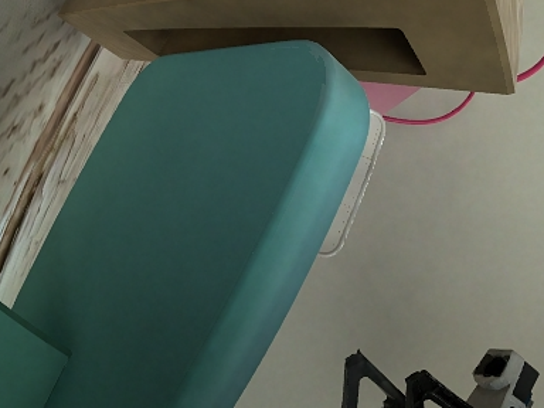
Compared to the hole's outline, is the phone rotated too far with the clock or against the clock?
against

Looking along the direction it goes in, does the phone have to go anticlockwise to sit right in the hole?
No

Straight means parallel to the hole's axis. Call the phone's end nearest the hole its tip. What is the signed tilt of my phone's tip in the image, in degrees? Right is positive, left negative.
4°

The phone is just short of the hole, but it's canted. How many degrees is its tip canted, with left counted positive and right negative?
-4°

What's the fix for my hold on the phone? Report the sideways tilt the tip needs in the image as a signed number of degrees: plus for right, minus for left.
-4°
